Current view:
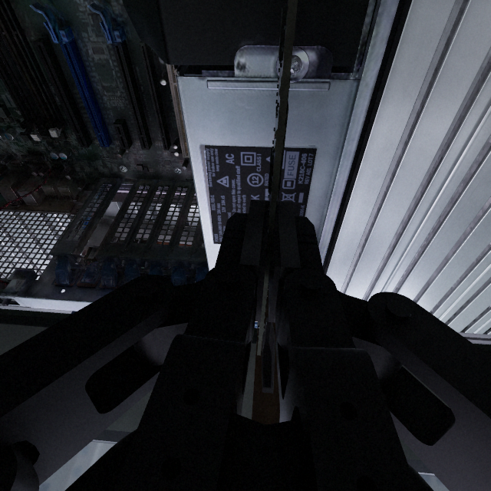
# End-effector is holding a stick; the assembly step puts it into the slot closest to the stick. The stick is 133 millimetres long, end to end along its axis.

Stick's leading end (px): (260, 326)
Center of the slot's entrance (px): (268, 352)
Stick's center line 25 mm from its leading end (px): (263, 295)
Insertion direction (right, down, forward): [0.01, 0.67, 0.75]
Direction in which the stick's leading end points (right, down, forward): [-0.02, 0.74, 0.67]
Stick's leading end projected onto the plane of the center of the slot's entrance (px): (259, 332)
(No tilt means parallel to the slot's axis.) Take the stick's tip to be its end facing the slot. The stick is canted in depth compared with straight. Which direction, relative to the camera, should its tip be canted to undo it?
Away from the camera
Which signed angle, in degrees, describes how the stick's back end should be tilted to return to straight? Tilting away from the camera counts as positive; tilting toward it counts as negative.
-6.3°
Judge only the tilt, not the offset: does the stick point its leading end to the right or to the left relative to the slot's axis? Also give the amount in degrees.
1.1° left
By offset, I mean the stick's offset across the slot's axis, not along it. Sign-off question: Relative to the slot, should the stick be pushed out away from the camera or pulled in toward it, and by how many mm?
In toward the camera, 9.9 mm
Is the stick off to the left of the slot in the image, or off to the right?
It's off to the left.
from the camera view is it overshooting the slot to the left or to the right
to the left
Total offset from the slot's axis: 11.1 mm
